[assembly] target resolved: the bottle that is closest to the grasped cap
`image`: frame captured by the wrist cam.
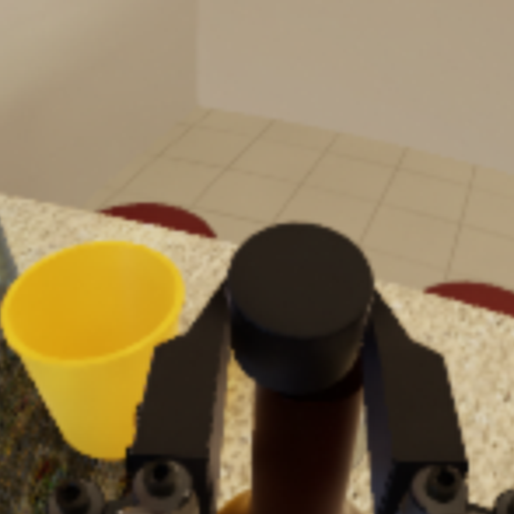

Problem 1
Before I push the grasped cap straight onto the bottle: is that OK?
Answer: No. Swing the grasped cap's tail end 14 degrees farther from the camera, pivoting on its bottom. Move the grasped cap 4.8 mm right and 1.8 mm closer to the camera. Then guide it straight on.
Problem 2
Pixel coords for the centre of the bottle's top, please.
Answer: (312, 359)
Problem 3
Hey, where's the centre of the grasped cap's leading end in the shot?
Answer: (294, 336)
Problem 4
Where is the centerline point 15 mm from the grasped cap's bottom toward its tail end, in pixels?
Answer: (298, 299)
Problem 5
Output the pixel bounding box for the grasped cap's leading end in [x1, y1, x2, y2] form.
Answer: [230, 284, 359, 394]
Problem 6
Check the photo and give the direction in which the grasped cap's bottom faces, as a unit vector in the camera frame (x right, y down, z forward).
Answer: [-0.11, 0.48, 0.87]
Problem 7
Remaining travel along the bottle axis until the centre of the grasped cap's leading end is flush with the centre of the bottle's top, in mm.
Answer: 5.5 mm
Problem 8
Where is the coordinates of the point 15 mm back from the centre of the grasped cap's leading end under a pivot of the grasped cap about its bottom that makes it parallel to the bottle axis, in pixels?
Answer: (298, 287)
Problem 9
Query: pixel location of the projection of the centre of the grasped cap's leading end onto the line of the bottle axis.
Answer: (314, 343)
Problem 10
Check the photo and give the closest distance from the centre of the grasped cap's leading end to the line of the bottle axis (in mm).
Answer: 5.1
